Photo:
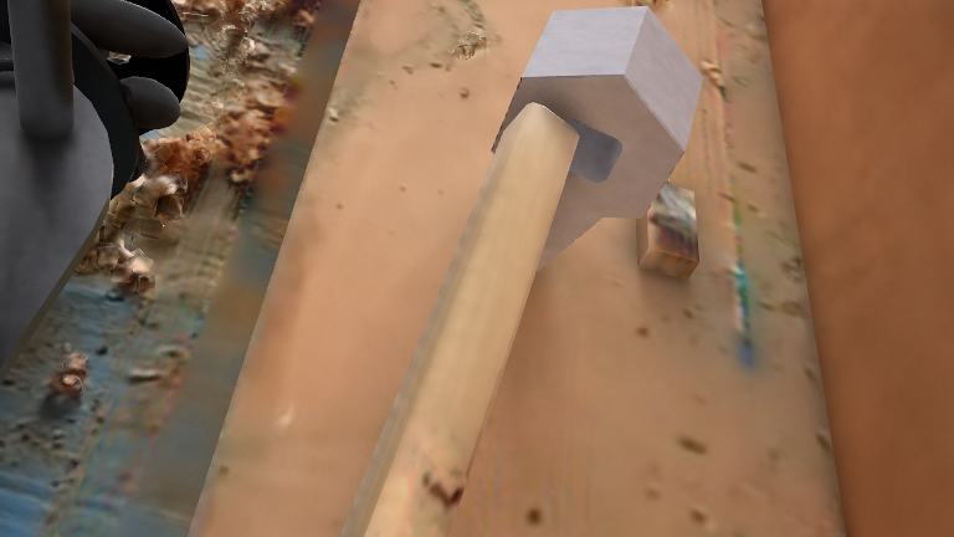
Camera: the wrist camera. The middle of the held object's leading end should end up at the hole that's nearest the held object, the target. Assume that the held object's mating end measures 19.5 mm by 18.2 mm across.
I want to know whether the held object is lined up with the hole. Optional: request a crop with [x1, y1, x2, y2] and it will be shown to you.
[400, 0, 710, 310]
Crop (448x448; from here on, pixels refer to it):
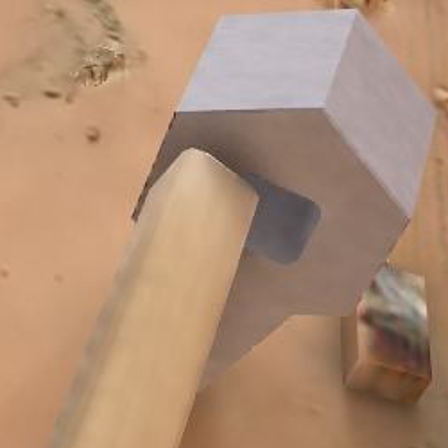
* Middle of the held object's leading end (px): [205, 190]
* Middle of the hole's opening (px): [265, 219]
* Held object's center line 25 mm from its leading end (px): [181, 257]
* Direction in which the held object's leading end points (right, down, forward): [0.24, -0.64, 0.73]
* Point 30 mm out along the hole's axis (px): [233, 307]
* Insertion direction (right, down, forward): [0.29, -0.67, 0.68]
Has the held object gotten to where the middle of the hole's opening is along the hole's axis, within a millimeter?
No
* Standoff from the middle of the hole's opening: 5.6 mm
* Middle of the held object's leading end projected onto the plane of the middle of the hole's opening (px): [211, 175]
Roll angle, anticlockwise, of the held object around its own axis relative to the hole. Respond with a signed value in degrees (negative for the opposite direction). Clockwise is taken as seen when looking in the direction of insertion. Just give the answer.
-16
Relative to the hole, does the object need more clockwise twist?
No.
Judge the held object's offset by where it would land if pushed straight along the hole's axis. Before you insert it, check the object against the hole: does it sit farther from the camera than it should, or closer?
Closer
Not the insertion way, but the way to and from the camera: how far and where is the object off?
5.9 mm too close to the camera
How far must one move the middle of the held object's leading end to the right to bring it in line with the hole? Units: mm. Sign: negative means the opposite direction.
14.3
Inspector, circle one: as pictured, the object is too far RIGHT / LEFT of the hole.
Left
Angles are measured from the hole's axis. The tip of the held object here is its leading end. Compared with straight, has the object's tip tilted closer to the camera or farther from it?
Farther from the camera.
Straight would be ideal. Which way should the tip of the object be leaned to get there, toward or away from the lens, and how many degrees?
Toward the lens, 4°
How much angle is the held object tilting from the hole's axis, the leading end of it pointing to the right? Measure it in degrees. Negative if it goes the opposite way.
-2
